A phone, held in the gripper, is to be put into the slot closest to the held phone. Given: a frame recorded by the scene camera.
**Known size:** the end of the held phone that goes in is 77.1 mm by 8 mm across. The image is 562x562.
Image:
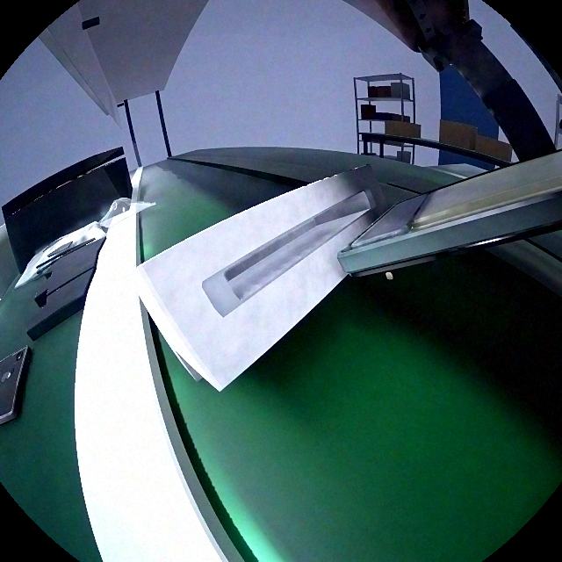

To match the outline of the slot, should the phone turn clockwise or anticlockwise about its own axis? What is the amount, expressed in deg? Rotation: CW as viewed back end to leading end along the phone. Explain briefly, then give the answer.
Across its leading end, its midline runs from x=373, y=222 to x=380, y=239
Matched to the slot, that would run from x=373, y=222 to x=380, y=238
So it's rolled about 1° clockwise
Answer: anticlockwise, 1°

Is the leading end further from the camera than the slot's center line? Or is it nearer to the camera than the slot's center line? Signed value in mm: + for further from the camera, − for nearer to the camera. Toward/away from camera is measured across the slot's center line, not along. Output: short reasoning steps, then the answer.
Leading end at x=376, y=230, slot at x=321, y=228
Gap along the axis ≈ 3.8 mm
Pushed straight in, it lands at x=369, y=232
Its miss has a component of 44.5 px further from the camera
Scale that way ≈ 1.44 px/mm
Offset = 44.5 / 1.44 = 30.9 mm
Answer: 30.9

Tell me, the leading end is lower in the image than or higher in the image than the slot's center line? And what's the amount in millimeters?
lower, 6.3 mm

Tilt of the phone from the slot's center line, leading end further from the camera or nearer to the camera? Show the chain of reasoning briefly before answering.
If it were straight, the phone would be seen about 62° from end-on
It's seen about 65° from end-on
Its back end leans 65 - 62 = 3° further from the camera, so its leading end points nearer to the camera
Answer: nearer

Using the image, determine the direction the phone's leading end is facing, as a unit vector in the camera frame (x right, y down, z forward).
[-0.62, 0.16, 0.77]

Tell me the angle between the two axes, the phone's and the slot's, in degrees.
6°
